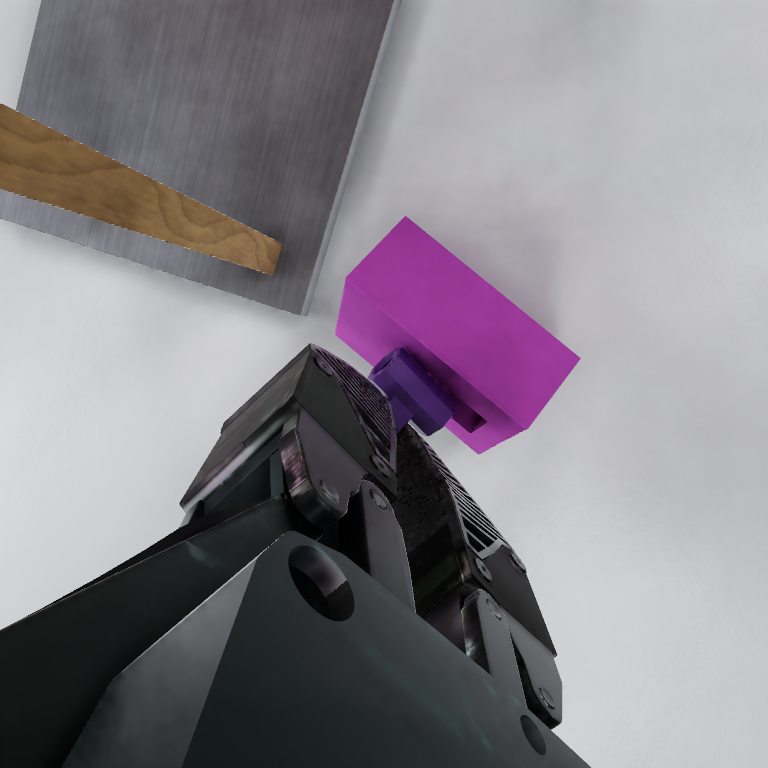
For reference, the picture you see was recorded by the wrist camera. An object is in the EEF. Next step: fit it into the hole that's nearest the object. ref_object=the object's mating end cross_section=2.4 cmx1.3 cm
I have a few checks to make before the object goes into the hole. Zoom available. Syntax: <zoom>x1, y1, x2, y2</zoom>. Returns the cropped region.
<zoom>320, 270, 560, 510</zoom>
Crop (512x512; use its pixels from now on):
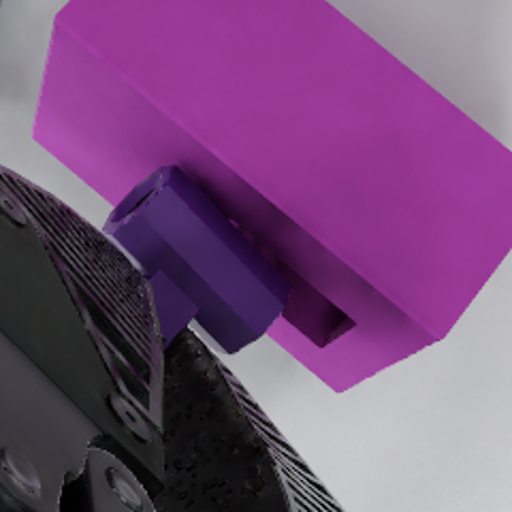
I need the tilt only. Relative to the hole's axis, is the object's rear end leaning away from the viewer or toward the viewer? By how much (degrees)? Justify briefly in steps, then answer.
Leading end at [227, 226]
10 mm back along its center line: [179, 279]
If it were straight, that would be at [182, 279]
The difference has a component of 2.1 px away from the viewer
At about 2.23 px/mm, that's 2.1 / 2.23 = 0.9 mm
Its rear end leans asin(0.9 / 10) = 5° that way, so its leading end points toward the viewer
Answer: Away, 5 degrees
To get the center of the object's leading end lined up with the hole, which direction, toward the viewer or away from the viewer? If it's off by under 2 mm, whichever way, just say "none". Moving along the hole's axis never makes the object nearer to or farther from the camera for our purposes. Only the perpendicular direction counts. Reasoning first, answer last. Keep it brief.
Leading end at [227, 226], hole at [260, 272]
Gap along the axis ≈ 0.8 mm
Pushed straight in, it lands at [230, 222]
Its miss has a component of 19.5 px toward the viewer
Scale that way ≈ 2.49 px/mm
Offset = 19.5 / 2.49 = 7.8 mm
Answer: Away
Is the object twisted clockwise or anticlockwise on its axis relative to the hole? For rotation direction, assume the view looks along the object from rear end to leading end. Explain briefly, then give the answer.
Across its leading end, its midline runs from [168, 164] to [284, 286]
Matched to the hole, that would run from [162, 168] to [293, 284]
So it's rolled about 18° clockwise
Answer: Clockwise
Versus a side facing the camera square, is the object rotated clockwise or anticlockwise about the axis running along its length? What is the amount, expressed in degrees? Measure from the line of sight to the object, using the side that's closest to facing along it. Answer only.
Clockwise, 16 degrees
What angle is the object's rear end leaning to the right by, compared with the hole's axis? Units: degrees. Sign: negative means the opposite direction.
-2
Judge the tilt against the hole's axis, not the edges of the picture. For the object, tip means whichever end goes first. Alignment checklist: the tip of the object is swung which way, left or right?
right
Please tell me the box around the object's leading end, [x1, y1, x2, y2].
[158, 162, 297, 287]
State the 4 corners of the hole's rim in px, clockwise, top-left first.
[195, 188], [358, 324], [320, 349], [172, 225]
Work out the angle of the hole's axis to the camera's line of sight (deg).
70 degrees
